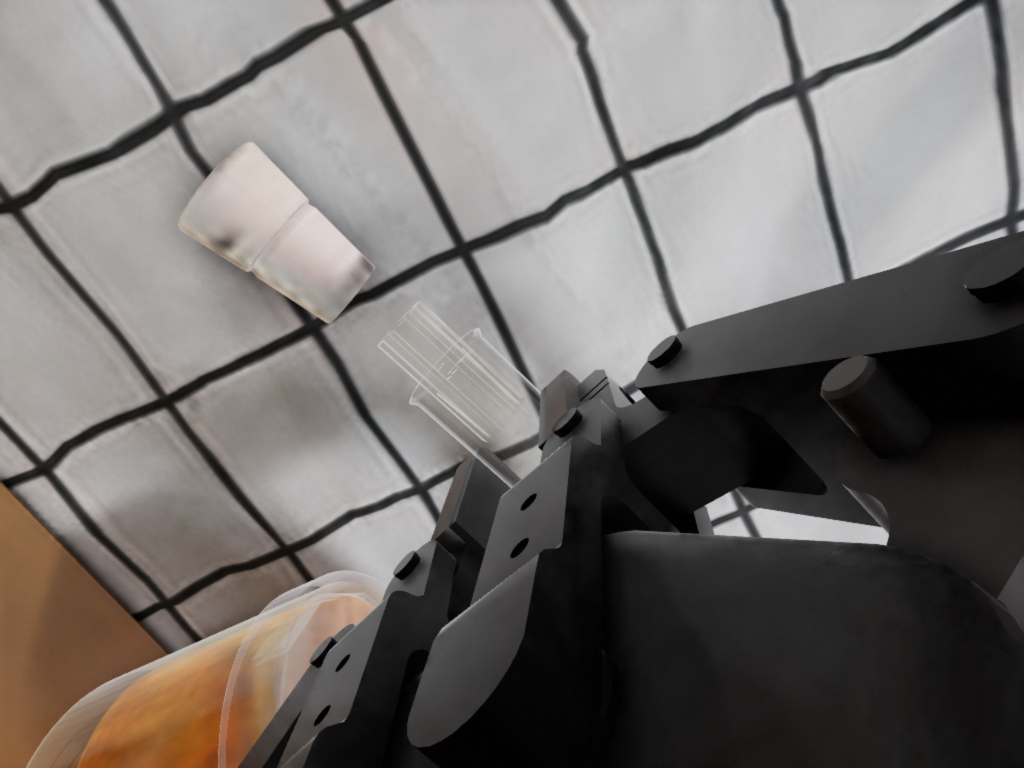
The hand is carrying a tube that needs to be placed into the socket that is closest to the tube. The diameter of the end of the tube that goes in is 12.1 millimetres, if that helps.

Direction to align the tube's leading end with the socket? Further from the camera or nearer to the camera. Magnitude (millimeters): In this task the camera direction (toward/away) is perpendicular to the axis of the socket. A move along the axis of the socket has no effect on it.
Unclear from this view: probably between 2.0 mm nearer and 16.0 mm further. A closer look or another angle would help.
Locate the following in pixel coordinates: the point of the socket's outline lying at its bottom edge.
(331, 321)
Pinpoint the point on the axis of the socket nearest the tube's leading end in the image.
(391, 327)
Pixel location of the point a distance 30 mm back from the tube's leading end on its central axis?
(505, 421)
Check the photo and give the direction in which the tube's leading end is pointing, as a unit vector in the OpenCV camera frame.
[-0.71, -0.66, -0.23]
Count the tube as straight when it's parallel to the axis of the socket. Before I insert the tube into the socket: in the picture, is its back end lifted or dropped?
Dropped
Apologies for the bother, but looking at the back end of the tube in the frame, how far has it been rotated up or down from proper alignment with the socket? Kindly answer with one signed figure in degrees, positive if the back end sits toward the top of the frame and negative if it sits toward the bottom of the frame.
-3.3°
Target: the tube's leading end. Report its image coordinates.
(398, 323)
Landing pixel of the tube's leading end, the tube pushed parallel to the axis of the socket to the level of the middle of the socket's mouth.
(358, 290)
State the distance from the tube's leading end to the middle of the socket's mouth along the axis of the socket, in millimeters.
10.0 mm
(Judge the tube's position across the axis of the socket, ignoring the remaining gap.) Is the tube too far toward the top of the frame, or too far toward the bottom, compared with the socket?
Too far toward the top
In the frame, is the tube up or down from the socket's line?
It's up from the line in the frame.
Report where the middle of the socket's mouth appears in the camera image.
(352, 296)
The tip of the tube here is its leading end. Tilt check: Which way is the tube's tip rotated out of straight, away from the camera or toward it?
The tip is rotated 4.0° away from the camera.
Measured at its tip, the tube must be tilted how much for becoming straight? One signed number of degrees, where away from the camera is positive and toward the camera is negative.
-4.0°
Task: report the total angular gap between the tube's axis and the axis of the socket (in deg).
5.2°
